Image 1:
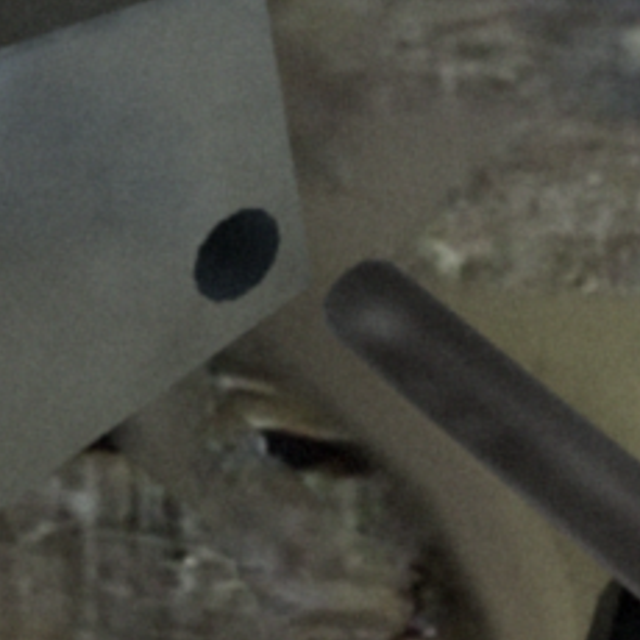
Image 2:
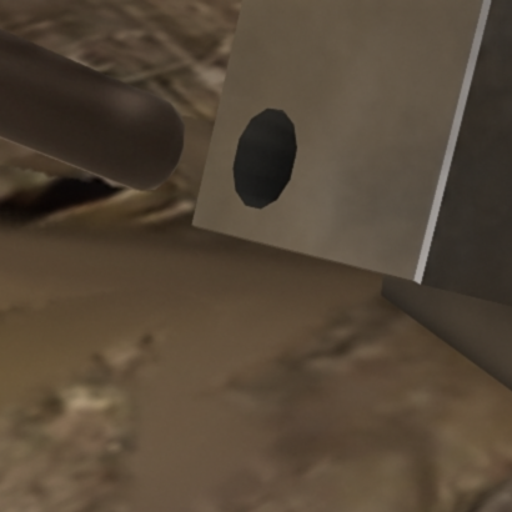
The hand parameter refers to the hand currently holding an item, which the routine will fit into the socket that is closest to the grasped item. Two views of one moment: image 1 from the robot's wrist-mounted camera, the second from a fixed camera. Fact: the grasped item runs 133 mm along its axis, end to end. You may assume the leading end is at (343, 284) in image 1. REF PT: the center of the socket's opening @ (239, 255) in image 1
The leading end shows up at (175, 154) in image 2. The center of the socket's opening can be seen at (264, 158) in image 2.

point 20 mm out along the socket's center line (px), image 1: (354, 318)
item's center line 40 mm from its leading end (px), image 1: (585, 476)
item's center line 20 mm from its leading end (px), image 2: (36, 101)
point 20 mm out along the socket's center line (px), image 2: (147, 123)
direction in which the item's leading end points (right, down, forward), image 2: [0.78, 0.20, 0.59]
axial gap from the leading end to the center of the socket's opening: 16 mm
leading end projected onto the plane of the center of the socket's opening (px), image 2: (265, 180)
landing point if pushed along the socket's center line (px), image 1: (254, 236)
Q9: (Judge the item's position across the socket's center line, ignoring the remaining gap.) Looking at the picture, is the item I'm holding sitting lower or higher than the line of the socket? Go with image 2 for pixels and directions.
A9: lower
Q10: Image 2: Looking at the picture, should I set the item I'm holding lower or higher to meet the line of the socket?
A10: higher
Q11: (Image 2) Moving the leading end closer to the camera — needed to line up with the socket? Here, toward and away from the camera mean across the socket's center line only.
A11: no
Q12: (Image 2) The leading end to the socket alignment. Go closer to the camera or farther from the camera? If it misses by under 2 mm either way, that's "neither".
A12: neither
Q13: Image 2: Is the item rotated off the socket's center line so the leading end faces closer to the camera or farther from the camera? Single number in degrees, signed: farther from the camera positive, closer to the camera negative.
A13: -9
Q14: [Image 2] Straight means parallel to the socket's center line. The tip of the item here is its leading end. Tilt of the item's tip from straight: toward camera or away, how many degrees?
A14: Toward, 9°
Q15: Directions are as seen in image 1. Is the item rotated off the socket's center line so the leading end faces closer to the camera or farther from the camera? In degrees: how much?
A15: closer, 4°
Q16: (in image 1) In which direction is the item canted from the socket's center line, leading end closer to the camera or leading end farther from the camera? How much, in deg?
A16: closer, 4°
